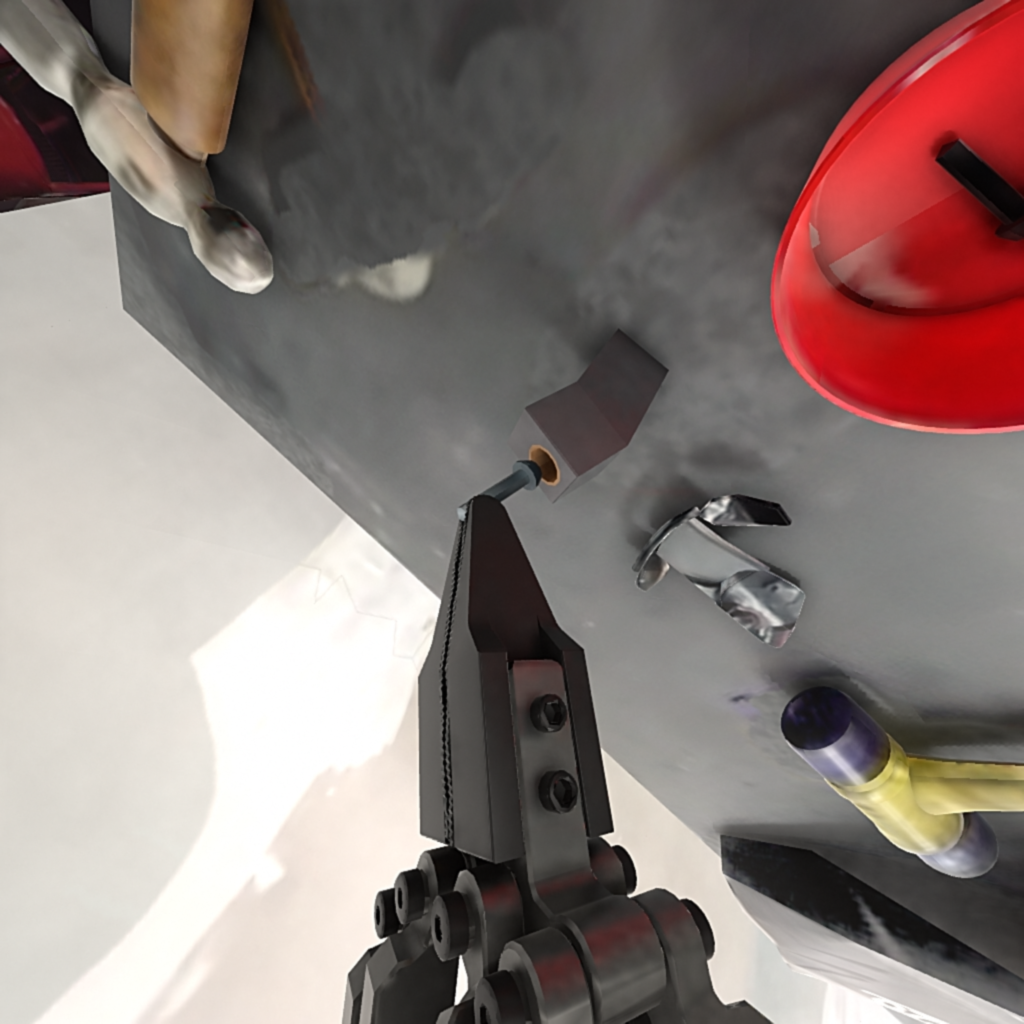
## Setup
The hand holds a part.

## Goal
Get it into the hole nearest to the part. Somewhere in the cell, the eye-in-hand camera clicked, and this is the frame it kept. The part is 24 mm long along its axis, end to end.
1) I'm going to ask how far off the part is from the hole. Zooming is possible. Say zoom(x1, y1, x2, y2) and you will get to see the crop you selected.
zoom(390, 370, 620, 600)
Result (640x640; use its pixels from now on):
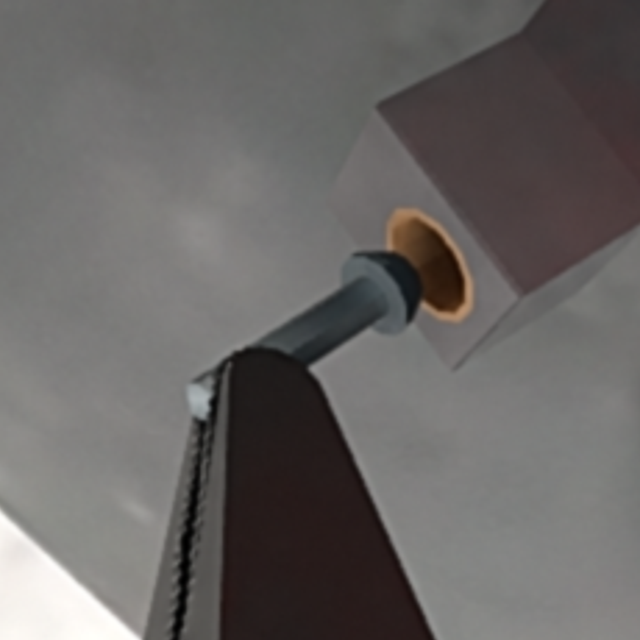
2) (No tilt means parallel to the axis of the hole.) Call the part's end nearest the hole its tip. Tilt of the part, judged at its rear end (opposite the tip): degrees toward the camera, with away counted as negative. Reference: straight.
7°
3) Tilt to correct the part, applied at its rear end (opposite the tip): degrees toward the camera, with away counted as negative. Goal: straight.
-7°
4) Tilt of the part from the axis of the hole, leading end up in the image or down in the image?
Up
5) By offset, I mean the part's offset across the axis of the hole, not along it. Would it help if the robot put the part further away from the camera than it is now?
Yes
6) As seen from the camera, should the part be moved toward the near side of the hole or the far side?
far
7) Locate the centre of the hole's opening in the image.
(428, 265)
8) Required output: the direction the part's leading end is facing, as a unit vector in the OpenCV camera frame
[0.69, -0.48, 0.54]
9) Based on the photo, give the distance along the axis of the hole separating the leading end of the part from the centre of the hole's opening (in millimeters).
6.0 mm
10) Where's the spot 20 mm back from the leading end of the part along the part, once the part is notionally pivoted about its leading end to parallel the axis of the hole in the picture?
(211, 388)
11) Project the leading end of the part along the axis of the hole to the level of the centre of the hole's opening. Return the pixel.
(455, 246)
